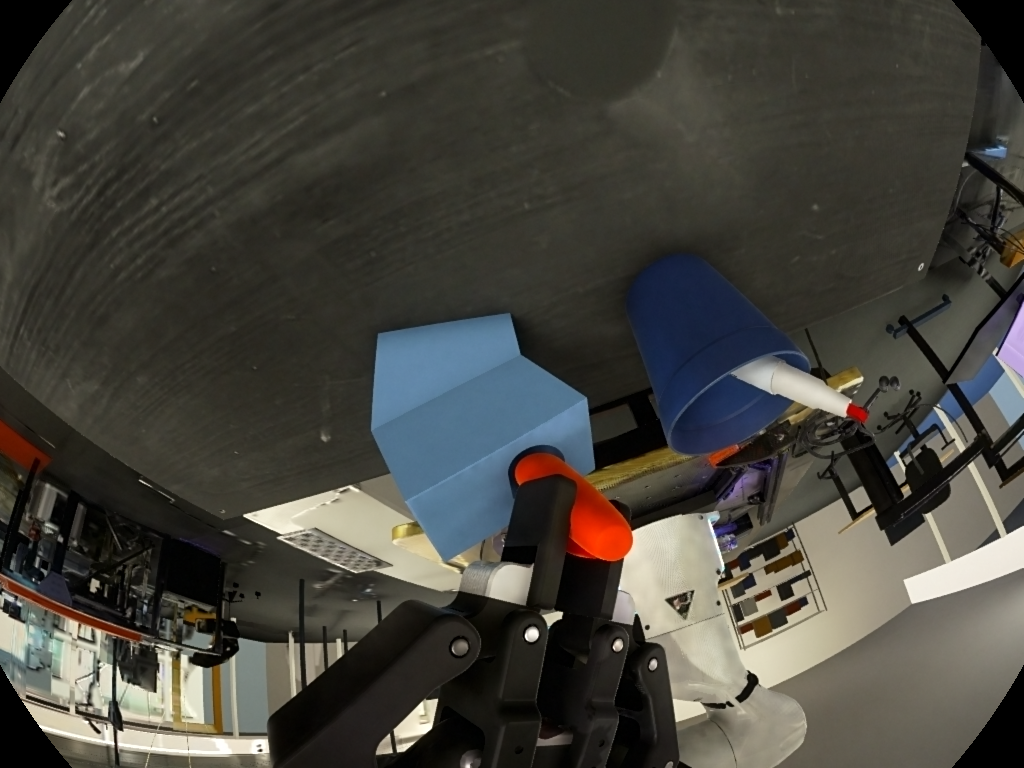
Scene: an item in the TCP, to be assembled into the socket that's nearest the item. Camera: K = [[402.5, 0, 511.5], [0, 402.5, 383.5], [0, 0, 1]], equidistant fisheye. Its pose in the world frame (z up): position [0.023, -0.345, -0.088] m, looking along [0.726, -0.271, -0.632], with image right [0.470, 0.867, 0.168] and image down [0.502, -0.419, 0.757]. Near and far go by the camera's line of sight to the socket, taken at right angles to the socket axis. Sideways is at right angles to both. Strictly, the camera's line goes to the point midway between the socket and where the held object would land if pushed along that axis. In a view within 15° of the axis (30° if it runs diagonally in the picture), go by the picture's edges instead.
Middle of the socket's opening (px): (536, 470)
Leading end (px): (541, 476)
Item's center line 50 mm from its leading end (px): (613, 544)
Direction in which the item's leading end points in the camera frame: [-0.32, -0.17, 0.93]
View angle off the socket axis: 51°
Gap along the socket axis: 0.0039 m
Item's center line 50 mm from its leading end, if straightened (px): (634, 565)
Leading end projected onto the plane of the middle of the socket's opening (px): (535, 470)
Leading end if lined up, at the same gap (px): (542, 476)

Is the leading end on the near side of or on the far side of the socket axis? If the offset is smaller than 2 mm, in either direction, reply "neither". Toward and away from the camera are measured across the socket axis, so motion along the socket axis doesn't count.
neither

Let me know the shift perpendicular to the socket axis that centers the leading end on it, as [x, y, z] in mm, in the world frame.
[0.3, 0.2, -0.1]

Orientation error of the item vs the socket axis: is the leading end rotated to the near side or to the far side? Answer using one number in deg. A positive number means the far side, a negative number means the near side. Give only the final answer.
19

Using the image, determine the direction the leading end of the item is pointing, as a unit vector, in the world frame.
[0.44, -0.46, -0.77]
